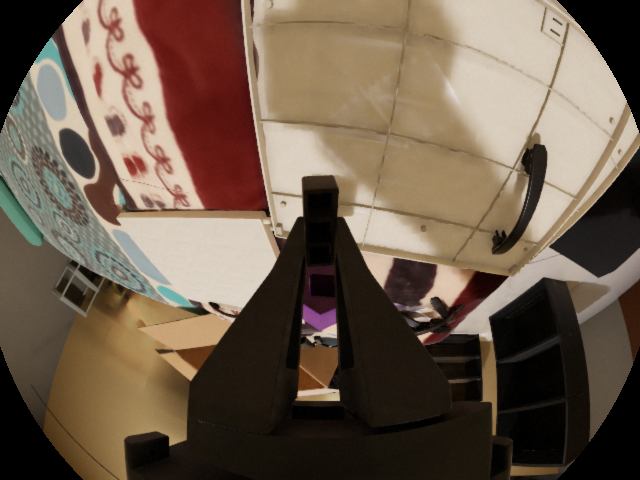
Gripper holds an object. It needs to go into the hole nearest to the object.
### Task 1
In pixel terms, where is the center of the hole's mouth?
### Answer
(322, 285)
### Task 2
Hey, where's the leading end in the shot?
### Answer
(318, 258)
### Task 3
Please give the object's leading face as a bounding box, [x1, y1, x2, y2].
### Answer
[304, 249, 334, 267]
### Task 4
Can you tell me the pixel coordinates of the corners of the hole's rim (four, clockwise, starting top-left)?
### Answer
(309, 273), (337, 275), (336, 297), (307, 295)
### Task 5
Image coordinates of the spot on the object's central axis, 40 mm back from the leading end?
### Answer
(319, 189)
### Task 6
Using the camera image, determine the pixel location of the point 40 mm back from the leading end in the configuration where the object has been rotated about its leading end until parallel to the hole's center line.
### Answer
(318, 197)
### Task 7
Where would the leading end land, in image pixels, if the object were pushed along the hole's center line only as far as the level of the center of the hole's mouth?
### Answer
(319, 288)
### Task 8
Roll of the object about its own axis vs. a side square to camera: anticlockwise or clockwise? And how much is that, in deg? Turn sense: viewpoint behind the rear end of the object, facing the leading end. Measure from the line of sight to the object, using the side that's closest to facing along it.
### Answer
Anticlockwise, 7 degrees
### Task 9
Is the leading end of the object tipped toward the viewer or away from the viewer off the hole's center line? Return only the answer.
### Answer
Toward
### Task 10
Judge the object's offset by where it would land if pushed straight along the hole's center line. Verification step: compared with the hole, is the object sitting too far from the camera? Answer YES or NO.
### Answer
NO
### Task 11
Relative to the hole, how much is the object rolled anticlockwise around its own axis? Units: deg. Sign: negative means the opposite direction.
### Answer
11
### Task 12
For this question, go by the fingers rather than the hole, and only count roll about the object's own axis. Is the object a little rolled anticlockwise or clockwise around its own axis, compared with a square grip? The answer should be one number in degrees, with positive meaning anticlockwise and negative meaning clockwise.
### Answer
7
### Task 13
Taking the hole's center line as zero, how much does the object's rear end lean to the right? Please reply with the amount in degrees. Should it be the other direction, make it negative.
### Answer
0
